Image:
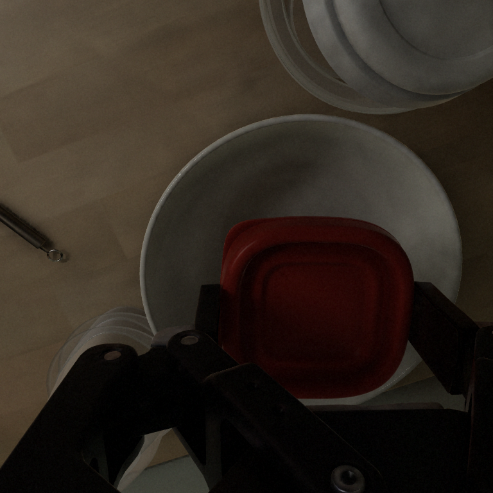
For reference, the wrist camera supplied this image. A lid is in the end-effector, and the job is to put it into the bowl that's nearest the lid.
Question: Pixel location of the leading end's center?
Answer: (309, 302)
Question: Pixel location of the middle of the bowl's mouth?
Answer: (301, 282)
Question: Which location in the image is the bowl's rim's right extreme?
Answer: (454, 231)
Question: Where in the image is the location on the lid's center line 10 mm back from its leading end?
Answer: (314, 314)
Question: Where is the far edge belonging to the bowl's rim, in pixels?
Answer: (344, 407)
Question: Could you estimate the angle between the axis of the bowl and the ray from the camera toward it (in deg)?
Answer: 23 degrees
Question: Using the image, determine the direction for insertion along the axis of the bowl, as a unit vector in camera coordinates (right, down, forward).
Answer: [-0.01, -0.29, 0.96]
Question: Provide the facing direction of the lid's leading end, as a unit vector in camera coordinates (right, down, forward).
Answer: [-0.03, -0.31, 0.95]
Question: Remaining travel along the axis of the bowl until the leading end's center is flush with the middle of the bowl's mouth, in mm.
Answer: 36.9 mm
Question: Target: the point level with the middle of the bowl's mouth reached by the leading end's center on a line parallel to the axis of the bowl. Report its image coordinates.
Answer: (297, 268)
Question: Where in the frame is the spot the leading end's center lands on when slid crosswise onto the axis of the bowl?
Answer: (314, 319)
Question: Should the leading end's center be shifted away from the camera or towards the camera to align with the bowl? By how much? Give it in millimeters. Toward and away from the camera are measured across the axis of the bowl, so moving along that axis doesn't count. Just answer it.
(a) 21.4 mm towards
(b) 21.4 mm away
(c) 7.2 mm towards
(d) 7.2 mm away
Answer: d
